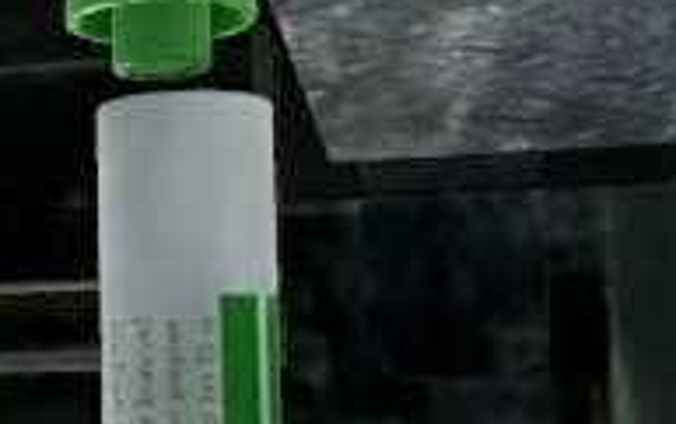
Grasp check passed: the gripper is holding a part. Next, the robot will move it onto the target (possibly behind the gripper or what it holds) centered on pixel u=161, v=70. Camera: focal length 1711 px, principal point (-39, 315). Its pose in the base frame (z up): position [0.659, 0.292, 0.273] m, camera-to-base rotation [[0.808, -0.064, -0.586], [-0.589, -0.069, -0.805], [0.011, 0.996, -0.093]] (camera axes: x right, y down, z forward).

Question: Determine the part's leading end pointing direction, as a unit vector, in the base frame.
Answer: [0.03, 0.06, -1.00]

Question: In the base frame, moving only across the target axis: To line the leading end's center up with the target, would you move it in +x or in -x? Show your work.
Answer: Move right ≈ -2.0 mm, along [0.88, -0.48, 0.00]
Move away from the camera ≈ 0.1 mm, along [-0.48, -0.88, 0.00]
x: -2.0 × 0.88 + 0.1 × -0.48 = -1.8 mm
Final answer: -x

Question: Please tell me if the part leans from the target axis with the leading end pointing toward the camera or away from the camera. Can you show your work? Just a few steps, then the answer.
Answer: If it were straight, the part would be seen about 78° from end-on
It's seen about 81° from end-on
Its back end leans 81 - 78 = 3° away from the camera, so its leading end points toward the camera
Final answer: toward

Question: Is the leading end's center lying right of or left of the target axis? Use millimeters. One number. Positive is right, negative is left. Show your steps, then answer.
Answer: Leading end at (183, 102), target at (161, 70)
Gap along the axis ≈ 3.3 mm
Pushed straight on, it lands at (182, 69)
Its miss has a component of 21.1 px right
Scale that way ≈ 10.31 px/mm
Offset = 21.1 / 10.31 = 2.0 mm
Final answer: 2.0

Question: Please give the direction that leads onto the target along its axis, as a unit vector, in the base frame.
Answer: [0.00, 0.00, -1.00]

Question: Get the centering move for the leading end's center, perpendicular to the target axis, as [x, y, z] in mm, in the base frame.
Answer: [-1.9, 0.9, 0.0]

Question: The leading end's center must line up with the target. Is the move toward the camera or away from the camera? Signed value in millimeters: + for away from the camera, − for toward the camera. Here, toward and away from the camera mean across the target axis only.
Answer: 0.1

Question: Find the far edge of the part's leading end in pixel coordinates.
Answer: (183, 115)

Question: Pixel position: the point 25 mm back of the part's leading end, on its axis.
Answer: (190, 359)

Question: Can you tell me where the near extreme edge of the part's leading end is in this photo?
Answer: (183, 89)

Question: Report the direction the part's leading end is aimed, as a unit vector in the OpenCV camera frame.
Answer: [-0.02, -1.00, 0.03]

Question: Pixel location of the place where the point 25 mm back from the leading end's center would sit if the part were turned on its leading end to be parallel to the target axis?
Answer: (189, 359)

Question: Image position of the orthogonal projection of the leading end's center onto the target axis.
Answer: (162, 104)
